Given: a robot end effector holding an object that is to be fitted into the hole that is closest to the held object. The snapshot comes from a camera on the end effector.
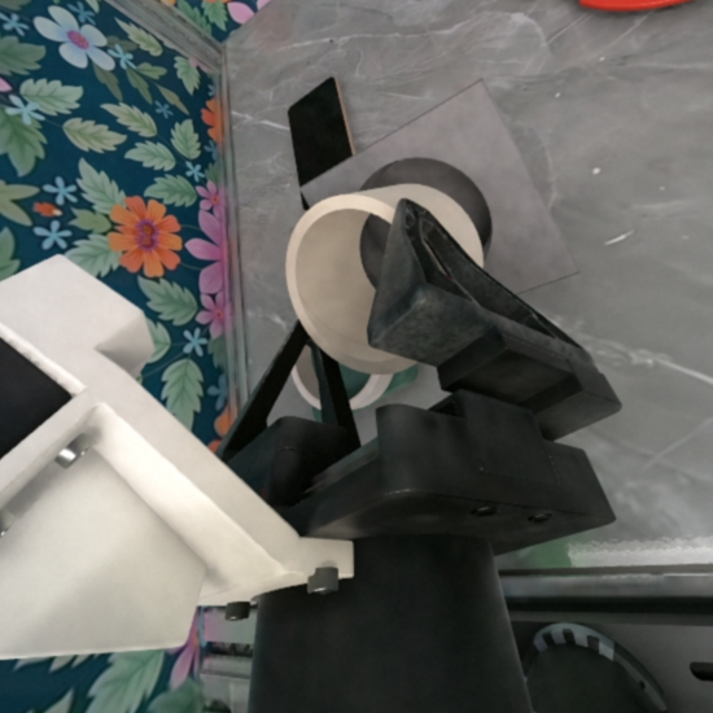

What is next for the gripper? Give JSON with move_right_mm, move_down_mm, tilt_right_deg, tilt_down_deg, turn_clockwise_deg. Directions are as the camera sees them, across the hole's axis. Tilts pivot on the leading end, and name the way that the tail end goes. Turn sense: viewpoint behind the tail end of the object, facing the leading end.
{"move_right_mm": 0.8, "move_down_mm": -11.8, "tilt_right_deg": 13, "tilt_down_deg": 2, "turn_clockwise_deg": 0}
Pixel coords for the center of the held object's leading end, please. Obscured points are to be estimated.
(410, 254)
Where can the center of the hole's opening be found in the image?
(417, 229)
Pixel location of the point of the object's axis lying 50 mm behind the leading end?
(365, 280)
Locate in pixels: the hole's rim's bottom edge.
(414, 294)
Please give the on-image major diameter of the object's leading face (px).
144 px
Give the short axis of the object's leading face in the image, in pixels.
126 px
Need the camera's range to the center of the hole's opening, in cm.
22.1 cm
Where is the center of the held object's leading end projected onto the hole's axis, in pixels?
(412, 234)
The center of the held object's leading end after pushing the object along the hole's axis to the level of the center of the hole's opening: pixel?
(415, 248)
